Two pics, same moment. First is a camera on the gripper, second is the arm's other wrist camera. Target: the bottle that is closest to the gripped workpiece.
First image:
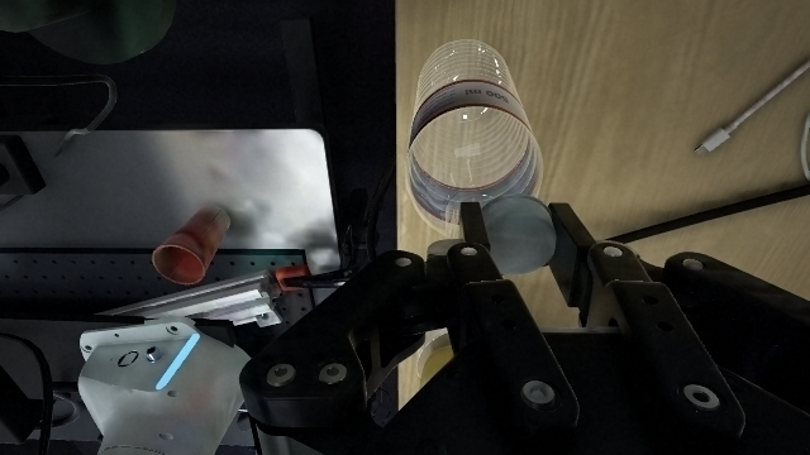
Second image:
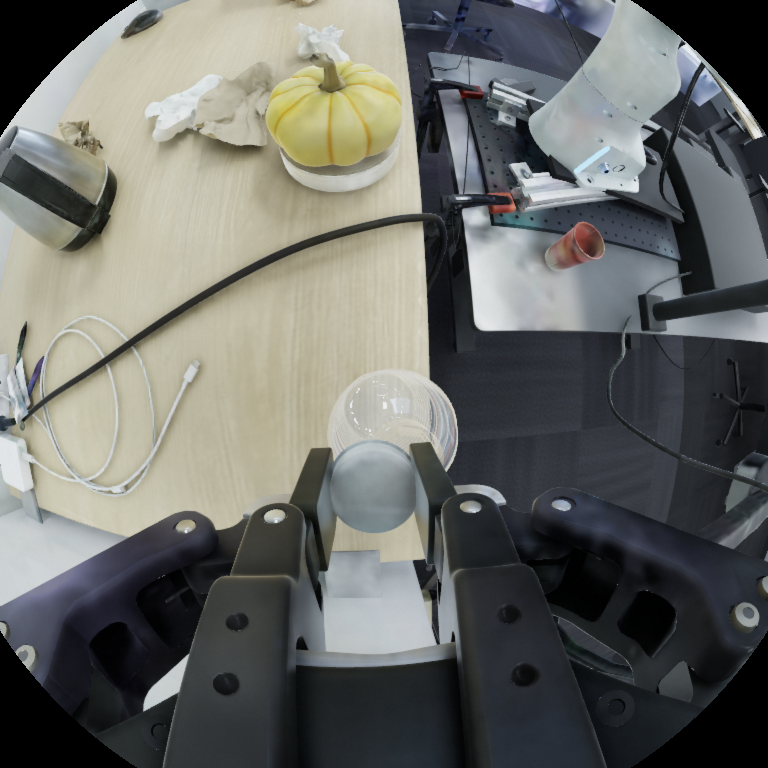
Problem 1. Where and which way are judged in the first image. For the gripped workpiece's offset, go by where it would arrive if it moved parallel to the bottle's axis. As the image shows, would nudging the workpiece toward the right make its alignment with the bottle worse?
Yes
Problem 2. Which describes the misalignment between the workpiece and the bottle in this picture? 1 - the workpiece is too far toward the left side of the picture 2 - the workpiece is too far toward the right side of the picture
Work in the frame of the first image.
2
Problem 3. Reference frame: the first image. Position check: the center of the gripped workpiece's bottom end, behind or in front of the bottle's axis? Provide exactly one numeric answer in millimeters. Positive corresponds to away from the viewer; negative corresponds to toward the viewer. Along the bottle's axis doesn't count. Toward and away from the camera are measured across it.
-2.7
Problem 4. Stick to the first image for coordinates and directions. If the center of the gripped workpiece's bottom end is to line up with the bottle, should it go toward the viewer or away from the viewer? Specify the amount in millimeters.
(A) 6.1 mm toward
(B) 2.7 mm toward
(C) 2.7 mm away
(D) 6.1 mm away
C
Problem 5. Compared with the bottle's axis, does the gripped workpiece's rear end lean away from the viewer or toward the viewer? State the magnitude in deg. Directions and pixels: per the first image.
toward, 0.6°
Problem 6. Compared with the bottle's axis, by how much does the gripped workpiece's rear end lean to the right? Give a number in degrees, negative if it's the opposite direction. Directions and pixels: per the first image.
+1.3
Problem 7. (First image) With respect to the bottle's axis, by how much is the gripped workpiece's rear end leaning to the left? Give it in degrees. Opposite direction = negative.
-1.3
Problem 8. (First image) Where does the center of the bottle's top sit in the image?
(478, 234)
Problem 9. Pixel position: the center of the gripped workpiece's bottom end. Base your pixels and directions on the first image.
(512, 227)
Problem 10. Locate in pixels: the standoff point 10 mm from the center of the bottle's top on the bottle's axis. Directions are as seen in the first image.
(480, 250)
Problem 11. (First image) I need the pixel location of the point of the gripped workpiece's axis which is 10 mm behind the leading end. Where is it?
(516, 243)
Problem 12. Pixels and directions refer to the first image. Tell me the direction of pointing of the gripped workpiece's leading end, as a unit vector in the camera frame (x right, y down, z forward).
[0.05, -0.56, 0.83]
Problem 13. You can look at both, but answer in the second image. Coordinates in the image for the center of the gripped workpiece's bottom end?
(373, 481)
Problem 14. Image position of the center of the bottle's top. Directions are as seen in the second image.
(407, 461)
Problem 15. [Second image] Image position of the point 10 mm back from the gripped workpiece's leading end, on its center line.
(374, 493)
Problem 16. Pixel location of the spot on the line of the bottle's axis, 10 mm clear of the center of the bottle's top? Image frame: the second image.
(412, 470)
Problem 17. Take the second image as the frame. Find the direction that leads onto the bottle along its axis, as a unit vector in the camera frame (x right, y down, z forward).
[-0.07, -0.03, 1.00]
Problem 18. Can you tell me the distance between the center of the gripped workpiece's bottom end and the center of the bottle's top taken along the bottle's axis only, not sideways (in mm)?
2.5 mm
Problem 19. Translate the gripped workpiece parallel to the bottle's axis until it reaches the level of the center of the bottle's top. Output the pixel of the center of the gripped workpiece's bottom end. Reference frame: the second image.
(373, 479)
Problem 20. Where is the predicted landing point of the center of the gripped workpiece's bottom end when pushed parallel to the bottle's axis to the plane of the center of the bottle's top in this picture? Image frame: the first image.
(511, 223)
